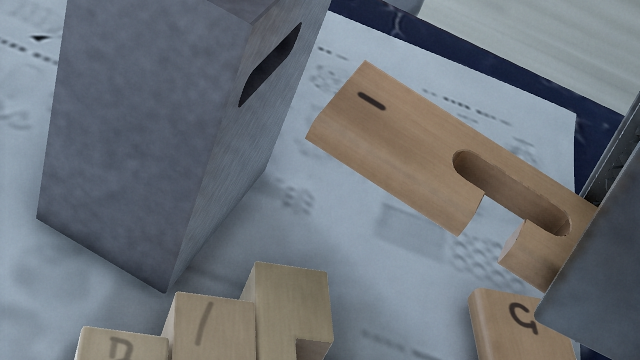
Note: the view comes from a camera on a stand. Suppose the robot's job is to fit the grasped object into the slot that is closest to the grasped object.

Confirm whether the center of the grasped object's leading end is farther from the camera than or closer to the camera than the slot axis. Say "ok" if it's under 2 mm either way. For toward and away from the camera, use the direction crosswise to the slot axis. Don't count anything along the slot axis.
ok
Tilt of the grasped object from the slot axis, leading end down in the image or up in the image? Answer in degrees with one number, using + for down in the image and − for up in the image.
-4
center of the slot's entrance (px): (271, 63)
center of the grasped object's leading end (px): (335, 97)
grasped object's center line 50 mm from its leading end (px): (520, 216)
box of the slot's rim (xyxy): [238, 22, 301, 107]
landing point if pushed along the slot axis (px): (271, 62)
